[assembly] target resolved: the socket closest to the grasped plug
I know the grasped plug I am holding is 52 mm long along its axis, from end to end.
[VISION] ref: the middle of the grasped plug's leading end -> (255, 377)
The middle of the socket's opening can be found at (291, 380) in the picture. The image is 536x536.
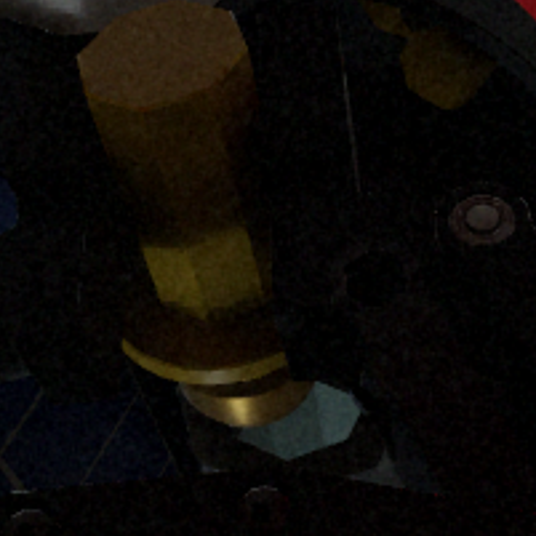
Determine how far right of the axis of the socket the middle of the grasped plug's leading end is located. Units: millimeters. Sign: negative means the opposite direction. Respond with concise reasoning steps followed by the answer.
Leading end at (255, 377), socket at (291, 380)
Gap along the axis ≈ 3.9 mm
Pushed straight in, it lands at (259, 391)
Its miss has a component of 34.4 px left
Scale that way ≈ 7.83 px/mm
Offset = 34.4 / 7.83 = 4.4 mm
Final answer: -4.4
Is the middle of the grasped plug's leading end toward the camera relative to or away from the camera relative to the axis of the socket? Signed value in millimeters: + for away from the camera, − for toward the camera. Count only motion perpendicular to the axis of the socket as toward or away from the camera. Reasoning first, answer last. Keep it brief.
Leading end at (255, 377), socket at (291, 380)
Gap along the axis ≈ 3.9 mm
Pushed straight in, it lands at (259, 391)
Its miss has a component of 2.7 px toward the camera
Scale that way ≈ 6.98 px/mm
Offset = 2.7 / 6.98 = 0.4 mm
Final answer: -0.4
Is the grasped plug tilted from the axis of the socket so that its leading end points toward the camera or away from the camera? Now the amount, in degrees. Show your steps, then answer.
If it were straight, the grasped plug would be seen about 29° from end-on
It's seen about 36° from end-on
Its rear end leans 36 - 29 = 7° away from the camera, so its leading end points toward the camera
Final answer: Toward, 7 degrees
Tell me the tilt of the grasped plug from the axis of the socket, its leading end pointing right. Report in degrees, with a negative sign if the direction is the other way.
+1
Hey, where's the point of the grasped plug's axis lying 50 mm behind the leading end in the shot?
(165, 67)
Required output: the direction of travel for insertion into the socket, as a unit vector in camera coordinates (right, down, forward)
[0.12, 0.62, 0.77]
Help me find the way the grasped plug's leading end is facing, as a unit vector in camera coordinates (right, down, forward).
[0.15, 0.70, 0.70]
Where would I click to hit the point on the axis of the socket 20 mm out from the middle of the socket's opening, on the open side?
(273, 296)
